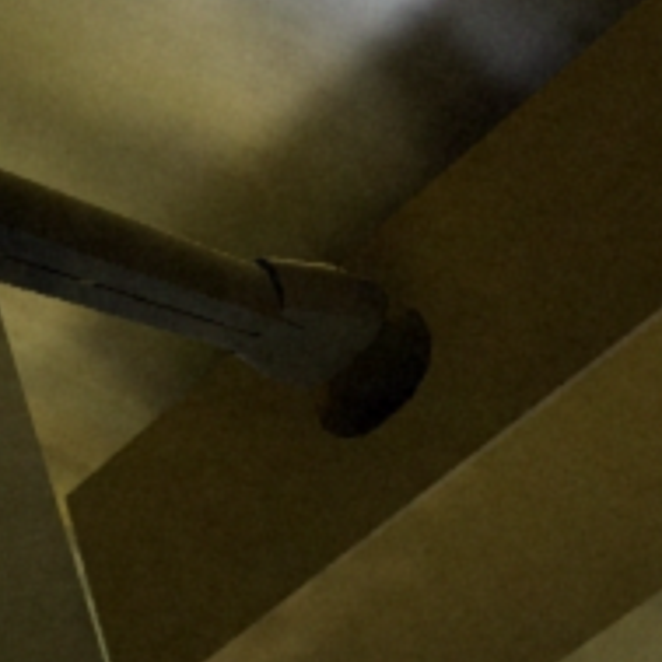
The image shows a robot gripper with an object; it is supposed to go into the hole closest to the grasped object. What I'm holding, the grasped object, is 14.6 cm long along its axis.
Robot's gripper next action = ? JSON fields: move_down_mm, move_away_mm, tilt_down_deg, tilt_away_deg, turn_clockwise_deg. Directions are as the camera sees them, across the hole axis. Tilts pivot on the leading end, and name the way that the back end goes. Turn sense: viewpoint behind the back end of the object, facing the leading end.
{"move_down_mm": 2.2, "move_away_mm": -2.5, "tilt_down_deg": 0, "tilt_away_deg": -1, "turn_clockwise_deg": 0}
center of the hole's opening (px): (372, 373)
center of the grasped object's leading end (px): (348, 339)
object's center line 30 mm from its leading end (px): (107, 255)
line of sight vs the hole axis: 43 degrees
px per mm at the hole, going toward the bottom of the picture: 11.2
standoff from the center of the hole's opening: 1.4 mm
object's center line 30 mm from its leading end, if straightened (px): (111, 255)
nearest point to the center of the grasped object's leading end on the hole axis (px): (362, 369)
